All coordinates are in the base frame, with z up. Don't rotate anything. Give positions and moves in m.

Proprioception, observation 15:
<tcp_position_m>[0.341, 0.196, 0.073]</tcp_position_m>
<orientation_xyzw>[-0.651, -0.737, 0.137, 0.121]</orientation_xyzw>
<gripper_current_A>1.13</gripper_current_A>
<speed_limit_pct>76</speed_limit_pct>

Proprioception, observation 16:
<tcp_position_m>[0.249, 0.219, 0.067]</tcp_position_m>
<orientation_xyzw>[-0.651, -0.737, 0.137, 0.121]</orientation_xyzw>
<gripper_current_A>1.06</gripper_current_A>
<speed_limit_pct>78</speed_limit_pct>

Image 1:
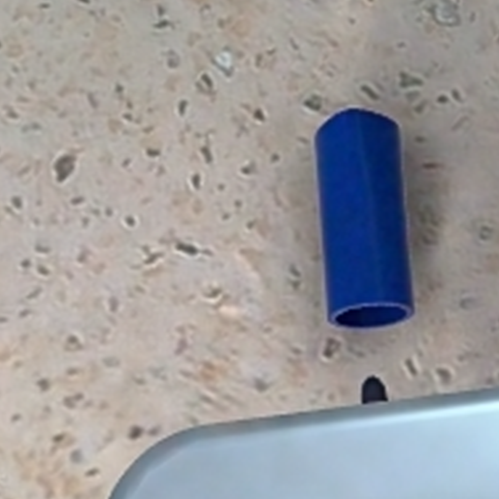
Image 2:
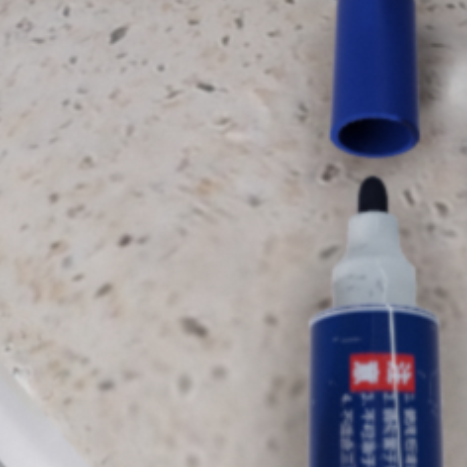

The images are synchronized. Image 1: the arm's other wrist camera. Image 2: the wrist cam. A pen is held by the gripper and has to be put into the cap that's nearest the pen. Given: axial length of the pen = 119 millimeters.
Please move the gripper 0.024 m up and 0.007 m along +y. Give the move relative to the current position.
[0.000, 0.007, 0.024]
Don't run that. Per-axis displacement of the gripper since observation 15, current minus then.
[-0.092, 0.023, -0.006]
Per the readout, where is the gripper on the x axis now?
0.249
